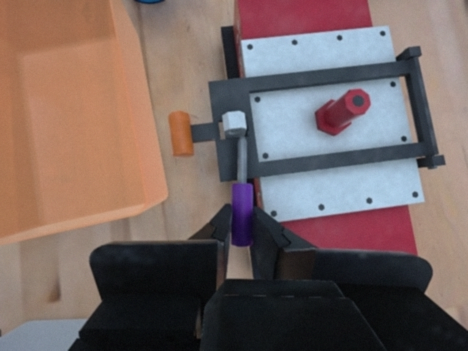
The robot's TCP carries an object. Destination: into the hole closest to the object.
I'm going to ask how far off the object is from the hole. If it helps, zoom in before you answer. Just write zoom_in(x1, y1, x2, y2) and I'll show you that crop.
zoom_in(180, 110, 280, 210)
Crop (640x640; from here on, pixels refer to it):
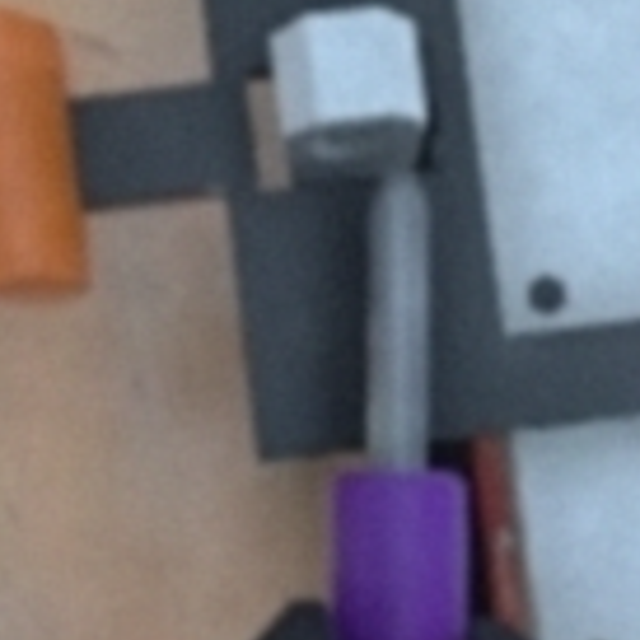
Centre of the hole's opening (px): (353, 143)
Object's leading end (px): (399, 173)
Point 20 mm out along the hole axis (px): (376, 314)
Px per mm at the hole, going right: 8.7
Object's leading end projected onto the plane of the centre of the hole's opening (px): (393, 132)
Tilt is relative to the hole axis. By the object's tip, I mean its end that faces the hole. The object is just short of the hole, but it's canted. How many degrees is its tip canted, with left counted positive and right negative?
-7.8°
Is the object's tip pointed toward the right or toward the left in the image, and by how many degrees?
Toward the right, 7.8°
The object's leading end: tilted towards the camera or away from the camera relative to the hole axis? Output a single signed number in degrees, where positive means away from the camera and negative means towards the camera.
4.7
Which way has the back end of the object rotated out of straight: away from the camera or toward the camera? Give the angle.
Toward the camera, 4.7°
